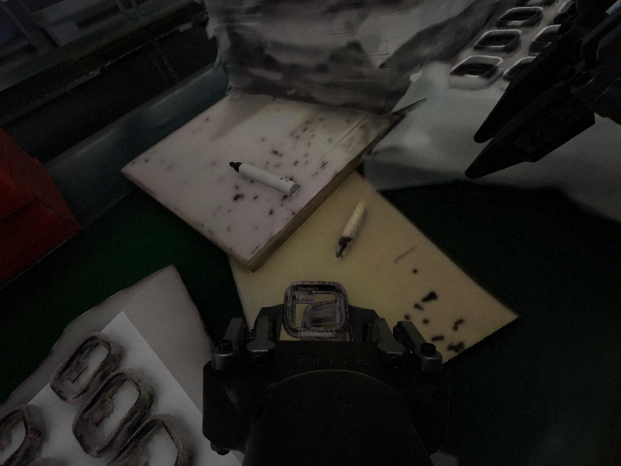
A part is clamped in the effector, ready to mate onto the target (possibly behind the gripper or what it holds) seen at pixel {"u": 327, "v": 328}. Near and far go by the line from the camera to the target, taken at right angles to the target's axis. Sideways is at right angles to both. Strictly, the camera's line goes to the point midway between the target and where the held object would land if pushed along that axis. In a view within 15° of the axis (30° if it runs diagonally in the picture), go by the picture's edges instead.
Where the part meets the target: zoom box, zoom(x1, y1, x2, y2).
zoom(270, 270, 410, 410)
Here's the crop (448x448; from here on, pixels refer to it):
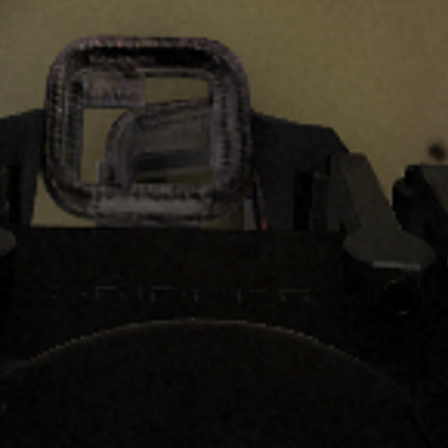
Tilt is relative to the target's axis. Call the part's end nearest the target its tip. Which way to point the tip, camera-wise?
Toward the camera.
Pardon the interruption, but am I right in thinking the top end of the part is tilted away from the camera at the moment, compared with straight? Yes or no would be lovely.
No
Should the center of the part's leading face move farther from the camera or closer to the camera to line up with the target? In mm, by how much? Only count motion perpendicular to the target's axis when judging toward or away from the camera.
11.5 mm closer
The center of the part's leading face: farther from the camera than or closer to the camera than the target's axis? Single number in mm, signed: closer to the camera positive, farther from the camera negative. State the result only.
-11.5
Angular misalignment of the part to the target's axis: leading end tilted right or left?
Left
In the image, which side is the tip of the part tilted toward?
Left
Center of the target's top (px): (183, 187)
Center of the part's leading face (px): (146, 133)
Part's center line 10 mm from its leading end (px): (148, 115)
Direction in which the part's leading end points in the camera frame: [-0.03, 0.64, 0.77]
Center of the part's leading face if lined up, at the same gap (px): (173, 169)
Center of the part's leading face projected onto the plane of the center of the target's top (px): (156, 152)
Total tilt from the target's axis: 16°
